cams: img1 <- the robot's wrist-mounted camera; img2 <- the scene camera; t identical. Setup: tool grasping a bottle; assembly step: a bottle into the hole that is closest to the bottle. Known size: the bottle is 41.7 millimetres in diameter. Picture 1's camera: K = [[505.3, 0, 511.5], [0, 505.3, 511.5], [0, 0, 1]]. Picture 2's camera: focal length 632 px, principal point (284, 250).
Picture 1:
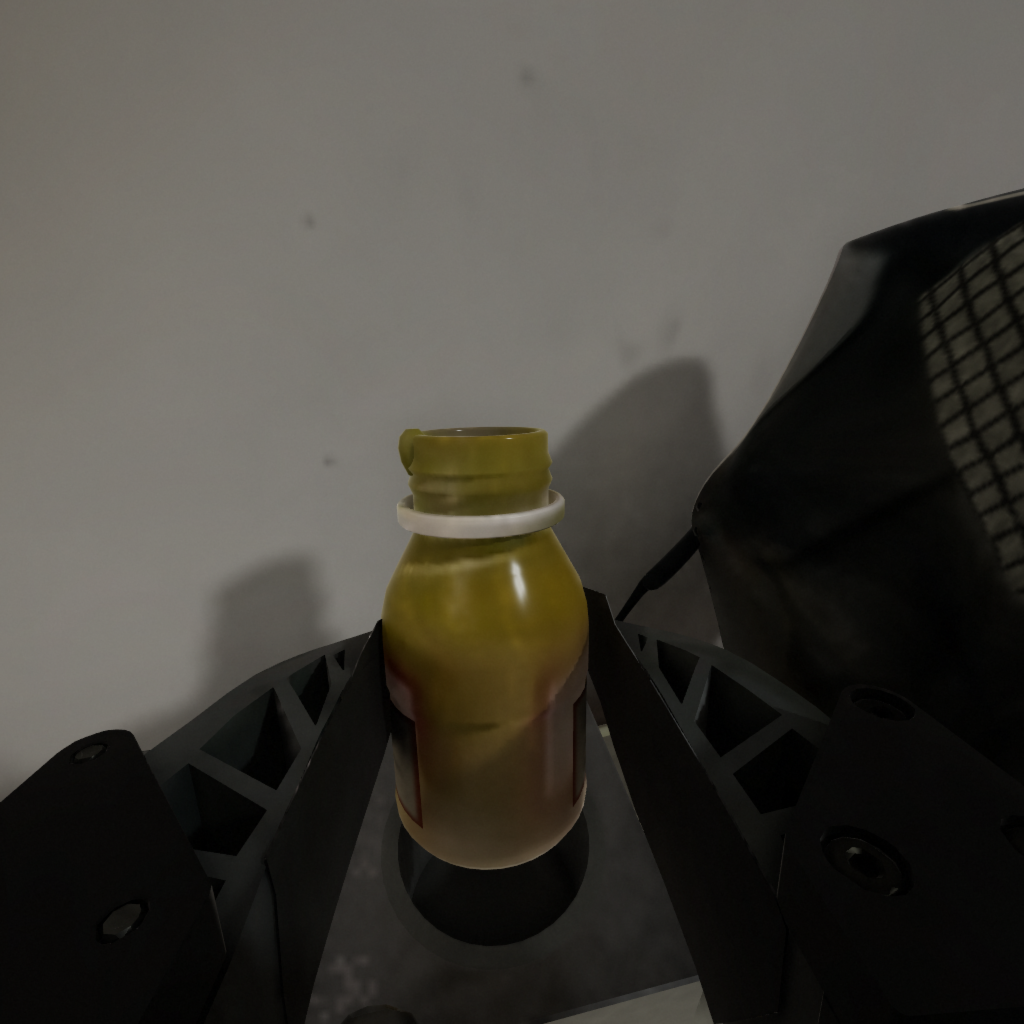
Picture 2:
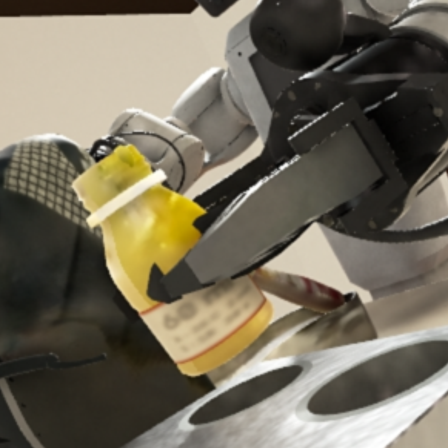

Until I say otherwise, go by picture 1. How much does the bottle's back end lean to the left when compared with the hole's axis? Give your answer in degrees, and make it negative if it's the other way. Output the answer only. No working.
1
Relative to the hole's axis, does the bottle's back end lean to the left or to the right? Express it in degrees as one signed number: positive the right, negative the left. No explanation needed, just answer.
-1
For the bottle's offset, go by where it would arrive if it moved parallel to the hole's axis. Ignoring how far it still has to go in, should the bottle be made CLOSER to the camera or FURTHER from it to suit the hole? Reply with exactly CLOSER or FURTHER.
FURTHER
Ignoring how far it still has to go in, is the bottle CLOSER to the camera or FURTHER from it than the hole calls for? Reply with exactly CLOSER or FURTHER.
CLOSER
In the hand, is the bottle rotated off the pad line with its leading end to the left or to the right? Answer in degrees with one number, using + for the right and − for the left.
0
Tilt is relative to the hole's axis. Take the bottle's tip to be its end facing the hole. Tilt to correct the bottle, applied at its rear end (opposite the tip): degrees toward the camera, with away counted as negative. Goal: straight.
13°
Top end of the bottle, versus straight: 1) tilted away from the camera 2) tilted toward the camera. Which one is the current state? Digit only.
1
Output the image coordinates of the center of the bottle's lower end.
(492, 793)
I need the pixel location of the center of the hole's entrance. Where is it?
(494, 831)
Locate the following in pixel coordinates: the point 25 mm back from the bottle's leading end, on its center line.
(488, 693)
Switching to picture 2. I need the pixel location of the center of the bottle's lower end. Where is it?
(232, 344)
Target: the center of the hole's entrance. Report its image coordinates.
(245, 393)
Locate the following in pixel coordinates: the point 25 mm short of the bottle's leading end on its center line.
(193, 290)
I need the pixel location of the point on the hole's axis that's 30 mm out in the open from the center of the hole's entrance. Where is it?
(212, 320)
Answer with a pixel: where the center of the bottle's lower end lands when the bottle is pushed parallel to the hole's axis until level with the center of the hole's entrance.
(252, 389)
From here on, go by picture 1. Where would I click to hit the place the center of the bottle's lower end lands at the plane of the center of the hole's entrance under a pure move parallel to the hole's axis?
(492, 844)
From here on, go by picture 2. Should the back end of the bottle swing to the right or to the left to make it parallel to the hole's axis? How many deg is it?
11° right
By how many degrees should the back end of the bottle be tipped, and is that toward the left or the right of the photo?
11°, toward the right.
